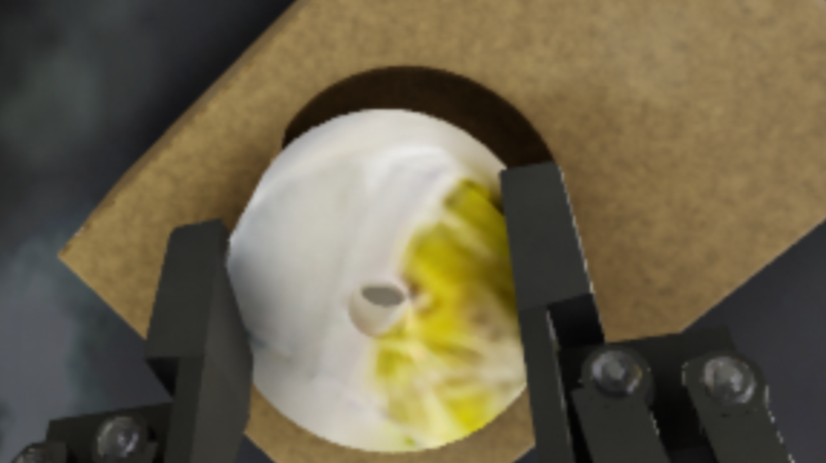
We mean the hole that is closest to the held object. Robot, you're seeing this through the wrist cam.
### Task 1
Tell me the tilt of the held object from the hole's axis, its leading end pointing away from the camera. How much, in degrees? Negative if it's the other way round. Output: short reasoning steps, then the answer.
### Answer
If it were straight, the held object would be seen about 27° from end-on
It's seen about 26° from end-on
Its back end leans 27 - 26 = 1° closer to the camera, so its leading end points farther from the camera
=> 1

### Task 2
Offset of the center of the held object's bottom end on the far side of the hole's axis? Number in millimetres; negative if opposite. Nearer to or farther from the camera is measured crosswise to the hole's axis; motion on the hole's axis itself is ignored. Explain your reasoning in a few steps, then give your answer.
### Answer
Leading end at [392, 245], hole at [412, 207]
Gap along the axis ≈ 1.1 mm
Pushed straight in, it lands at [392, 241]
Its miss has a component of 37.0 px farther from the camera
Scale that way ≈ 6.5 px/mm
Offset = 37.0 / 6.5 = 5.7 mm
=> 5.7
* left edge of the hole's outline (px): [267, 179]
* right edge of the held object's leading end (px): [538, 274]
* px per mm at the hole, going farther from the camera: 6.6
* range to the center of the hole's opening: 15.1 cm
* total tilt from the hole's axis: 1 degree
